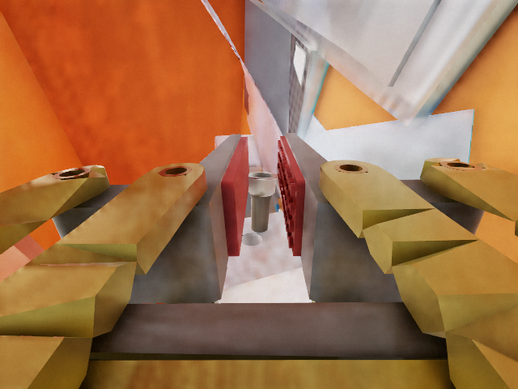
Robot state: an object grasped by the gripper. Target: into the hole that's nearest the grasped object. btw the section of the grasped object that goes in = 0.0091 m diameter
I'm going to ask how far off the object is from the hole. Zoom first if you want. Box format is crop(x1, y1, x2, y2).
crop(200, 150, 310, 260)
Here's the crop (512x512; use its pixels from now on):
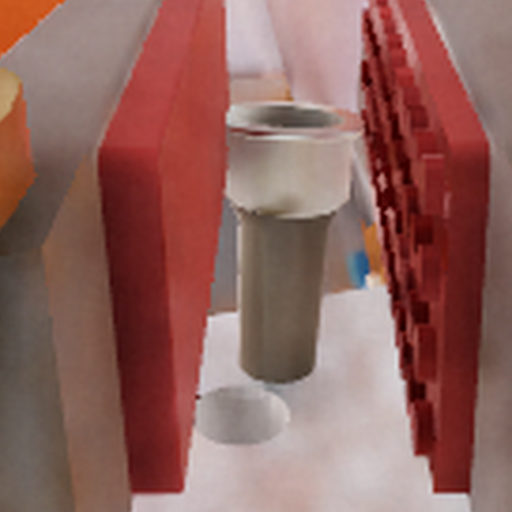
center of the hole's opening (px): (239, 414)
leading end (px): (276, 369)
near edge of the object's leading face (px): (276, 386)
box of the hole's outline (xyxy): [190, 385, 289, 446]
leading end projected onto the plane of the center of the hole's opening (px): (275, 386)
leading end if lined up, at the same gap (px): (240, 396)
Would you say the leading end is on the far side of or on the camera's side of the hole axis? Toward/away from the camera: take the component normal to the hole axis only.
far side
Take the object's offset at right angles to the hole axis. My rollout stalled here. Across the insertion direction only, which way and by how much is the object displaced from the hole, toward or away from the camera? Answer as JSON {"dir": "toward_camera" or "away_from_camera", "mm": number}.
{"dir": "away_from_camera", "mm": 5}
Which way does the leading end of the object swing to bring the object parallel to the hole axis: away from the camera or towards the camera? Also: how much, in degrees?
away, 9 degrees
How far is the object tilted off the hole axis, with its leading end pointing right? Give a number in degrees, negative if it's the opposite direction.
-1
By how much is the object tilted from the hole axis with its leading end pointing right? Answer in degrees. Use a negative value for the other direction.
-1
